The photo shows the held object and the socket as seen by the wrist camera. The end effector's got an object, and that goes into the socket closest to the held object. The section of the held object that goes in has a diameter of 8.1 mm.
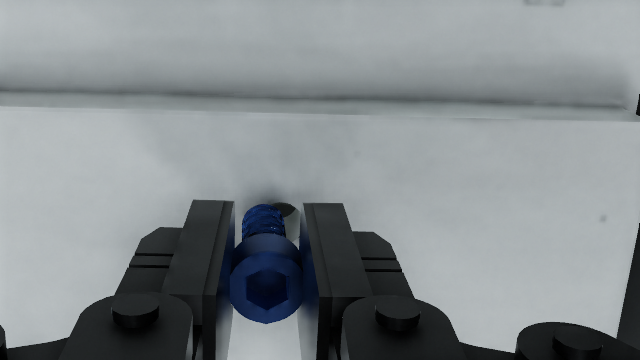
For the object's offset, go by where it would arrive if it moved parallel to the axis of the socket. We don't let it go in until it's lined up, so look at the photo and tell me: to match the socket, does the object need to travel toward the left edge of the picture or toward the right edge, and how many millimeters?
Toward the right edge, 3.4 mm

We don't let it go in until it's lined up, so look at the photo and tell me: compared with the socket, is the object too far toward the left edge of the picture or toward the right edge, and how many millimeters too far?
Toward the left edge, 3.4 mm

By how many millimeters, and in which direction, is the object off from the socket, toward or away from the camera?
1.6 mm toward the camera

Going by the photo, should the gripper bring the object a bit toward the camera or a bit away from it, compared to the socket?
A bit away from the camera, 1.6 mm.
